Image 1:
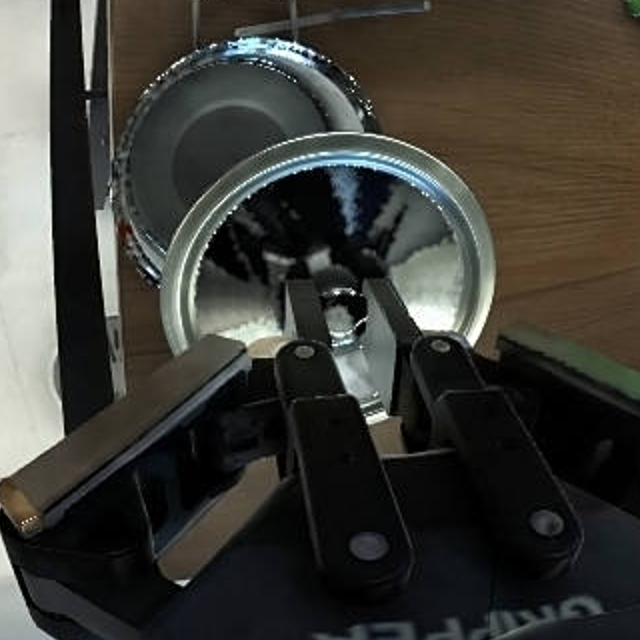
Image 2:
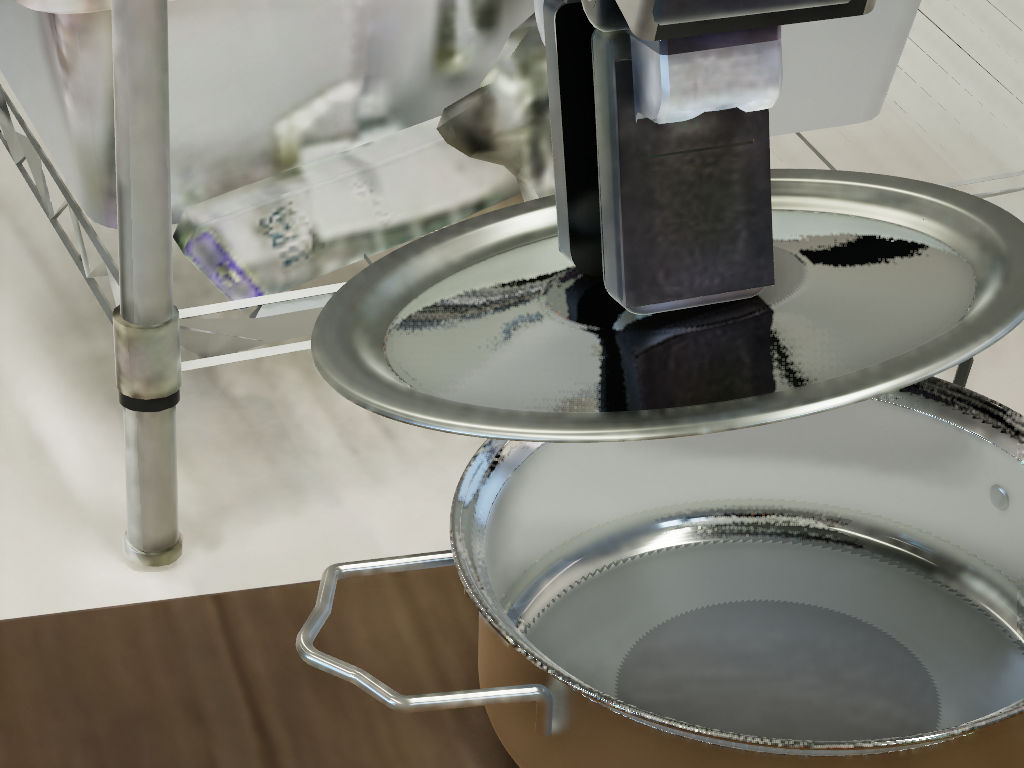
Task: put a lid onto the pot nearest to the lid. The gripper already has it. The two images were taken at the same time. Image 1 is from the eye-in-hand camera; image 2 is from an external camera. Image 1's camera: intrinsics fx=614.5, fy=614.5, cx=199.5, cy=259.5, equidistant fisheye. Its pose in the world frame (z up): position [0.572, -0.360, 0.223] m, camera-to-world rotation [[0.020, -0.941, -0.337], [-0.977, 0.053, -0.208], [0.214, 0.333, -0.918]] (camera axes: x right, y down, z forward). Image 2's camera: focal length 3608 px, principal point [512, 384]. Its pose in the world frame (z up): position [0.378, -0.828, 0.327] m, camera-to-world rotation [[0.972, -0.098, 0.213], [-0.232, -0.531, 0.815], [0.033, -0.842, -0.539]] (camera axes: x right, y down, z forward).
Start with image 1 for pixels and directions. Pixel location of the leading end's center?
[332, 297]

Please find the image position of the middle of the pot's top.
[258, 185]

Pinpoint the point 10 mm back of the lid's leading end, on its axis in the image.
[338, 315]

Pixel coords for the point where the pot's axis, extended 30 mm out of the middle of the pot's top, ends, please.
[288, 208]

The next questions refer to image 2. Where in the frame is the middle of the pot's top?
[792, 530]

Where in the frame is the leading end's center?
[678, 312]

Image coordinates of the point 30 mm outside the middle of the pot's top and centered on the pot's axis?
[809, 355]

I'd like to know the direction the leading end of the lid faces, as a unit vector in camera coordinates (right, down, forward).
[0.13, 0.93, 0.36]

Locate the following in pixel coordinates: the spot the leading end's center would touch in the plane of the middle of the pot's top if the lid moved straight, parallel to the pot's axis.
[659, 586]

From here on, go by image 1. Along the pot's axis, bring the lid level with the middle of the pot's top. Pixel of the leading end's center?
[280, 248]

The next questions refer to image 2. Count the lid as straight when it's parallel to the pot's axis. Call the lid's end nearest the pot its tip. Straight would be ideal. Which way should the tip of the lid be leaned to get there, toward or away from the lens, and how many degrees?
Away from the lens, 11°

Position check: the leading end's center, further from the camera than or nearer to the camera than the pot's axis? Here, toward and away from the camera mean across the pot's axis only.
nearer

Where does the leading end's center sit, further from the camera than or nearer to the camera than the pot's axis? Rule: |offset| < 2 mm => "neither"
nearer

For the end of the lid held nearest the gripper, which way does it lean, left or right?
left

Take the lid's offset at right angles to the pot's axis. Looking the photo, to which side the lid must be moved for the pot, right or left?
Right

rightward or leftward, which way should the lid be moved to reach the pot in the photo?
rightward

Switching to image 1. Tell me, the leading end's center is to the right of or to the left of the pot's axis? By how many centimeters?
0.92 cm right

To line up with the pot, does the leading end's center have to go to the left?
yes

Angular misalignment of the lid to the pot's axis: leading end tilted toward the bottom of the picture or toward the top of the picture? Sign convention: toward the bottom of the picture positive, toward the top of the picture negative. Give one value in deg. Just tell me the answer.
-6
